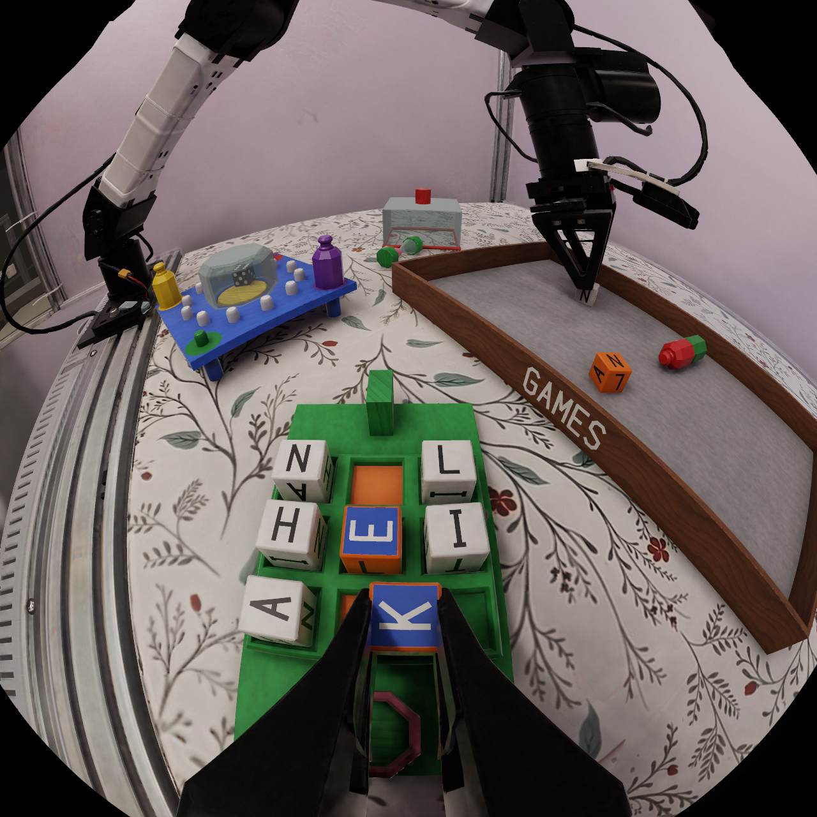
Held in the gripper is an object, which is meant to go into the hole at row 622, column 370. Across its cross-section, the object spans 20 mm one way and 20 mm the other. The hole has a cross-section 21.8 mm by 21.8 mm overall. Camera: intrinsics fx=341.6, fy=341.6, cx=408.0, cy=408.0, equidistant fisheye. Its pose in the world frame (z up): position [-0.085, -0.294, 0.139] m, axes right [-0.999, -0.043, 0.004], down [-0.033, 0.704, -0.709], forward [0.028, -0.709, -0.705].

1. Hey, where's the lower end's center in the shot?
(404, 626)
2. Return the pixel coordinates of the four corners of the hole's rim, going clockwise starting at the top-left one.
(338, 589), (405, 590), (405, 655), (333, 653)
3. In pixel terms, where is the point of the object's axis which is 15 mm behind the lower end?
(405, 618)
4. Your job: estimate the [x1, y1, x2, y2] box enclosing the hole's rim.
[333, 589, 405, 655]
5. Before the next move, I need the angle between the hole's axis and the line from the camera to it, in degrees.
11
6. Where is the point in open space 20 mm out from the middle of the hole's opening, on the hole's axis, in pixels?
(363, 611)
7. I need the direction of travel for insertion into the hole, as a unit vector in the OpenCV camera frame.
[0.00, 0.71, 0.71]
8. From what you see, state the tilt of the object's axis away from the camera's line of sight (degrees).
9
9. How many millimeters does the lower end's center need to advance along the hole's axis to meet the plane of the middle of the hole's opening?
Can't tell exactly when looking along the axis: probably 1 to 14 mm. A look from the side would help.
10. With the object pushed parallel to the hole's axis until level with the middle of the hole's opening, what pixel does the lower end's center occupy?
(404, 628)
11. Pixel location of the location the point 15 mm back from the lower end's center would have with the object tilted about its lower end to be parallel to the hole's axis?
(404, 618)
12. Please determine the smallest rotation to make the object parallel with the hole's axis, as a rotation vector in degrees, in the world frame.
[0, 1, 0]
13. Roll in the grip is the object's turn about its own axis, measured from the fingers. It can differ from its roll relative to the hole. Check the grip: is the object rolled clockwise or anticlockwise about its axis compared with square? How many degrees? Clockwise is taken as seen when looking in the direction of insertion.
1° clockwise
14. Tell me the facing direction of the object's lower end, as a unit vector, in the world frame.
[0.01, 0.00, -1.00]
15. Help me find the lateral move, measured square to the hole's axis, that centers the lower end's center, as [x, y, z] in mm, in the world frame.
[11.6, -1.4, 0.0]
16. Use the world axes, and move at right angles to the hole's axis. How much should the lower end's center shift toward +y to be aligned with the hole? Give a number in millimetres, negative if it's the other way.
-1
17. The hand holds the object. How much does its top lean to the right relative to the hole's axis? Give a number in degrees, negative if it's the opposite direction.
+1
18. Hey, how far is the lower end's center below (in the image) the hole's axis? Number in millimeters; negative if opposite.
+2
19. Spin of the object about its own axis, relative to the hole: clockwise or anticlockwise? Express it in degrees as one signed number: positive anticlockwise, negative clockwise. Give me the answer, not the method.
-1
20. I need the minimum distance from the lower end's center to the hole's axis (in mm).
12
